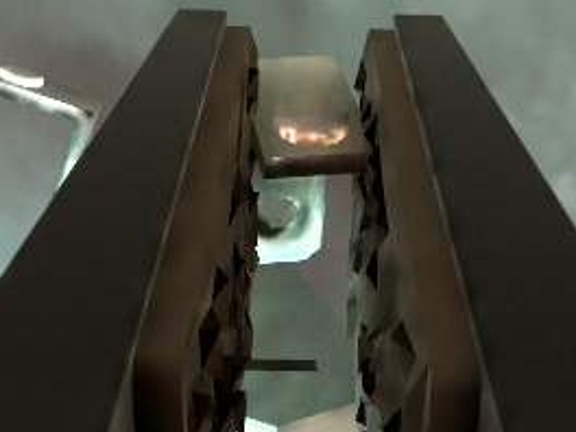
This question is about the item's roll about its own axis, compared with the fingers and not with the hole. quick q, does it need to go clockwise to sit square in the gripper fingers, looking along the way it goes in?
yes
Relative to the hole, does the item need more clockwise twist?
Yes.
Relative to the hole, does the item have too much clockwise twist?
No.
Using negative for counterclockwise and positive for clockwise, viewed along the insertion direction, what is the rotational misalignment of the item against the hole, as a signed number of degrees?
-9.3°
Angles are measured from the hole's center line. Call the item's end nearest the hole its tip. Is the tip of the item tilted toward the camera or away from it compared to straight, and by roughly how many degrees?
Away from the camera, 19.6°
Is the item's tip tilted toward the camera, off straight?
No.
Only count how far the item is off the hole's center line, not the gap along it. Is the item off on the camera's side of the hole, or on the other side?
the camera's side
